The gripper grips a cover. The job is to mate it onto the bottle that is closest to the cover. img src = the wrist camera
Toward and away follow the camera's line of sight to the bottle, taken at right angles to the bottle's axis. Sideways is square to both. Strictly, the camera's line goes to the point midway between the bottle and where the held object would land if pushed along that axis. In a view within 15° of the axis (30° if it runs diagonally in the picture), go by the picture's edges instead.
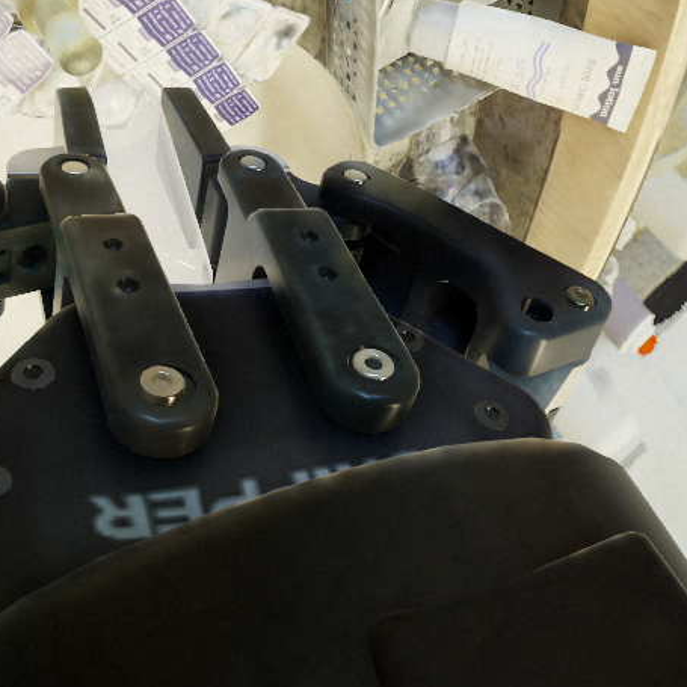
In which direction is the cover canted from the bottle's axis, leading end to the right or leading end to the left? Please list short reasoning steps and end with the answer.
Leading end at (117, 113)
30 mm back along its center line: (140, 201)
If it were straight, that would be at (169, 193)
The difference has a component of 29.0 px to the left
At about 4.79 px/mm, that's 29.0 / 4.79 = 6.1 mm
Its tail end leans asin(6.1 / 30) = 12° that way, so its leading end points to the right
Answer: Right

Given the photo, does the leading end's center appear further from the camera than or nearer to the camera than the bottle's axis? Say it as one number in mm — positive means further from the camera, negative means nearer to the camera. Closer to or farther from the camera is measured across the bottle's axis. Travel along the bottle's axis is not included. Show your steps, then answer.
Leading end at (117, 113), bottle at (83, 58)
Gap along the axis ≈ 22.9 mm
Pushed straight on, it lands at (85, 66)
Its miss has a component of 7.5 px further from the camera
Scale that way ≈ 3.05 px/mm
Offset = 7.5 / 3.05 = 2.5 mm
Answer: 2.5

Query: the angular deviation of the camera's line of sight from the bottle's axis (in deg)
36°

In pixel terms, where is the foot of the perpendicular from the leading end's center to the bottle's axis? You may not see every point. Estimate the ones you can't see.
(115, 106)
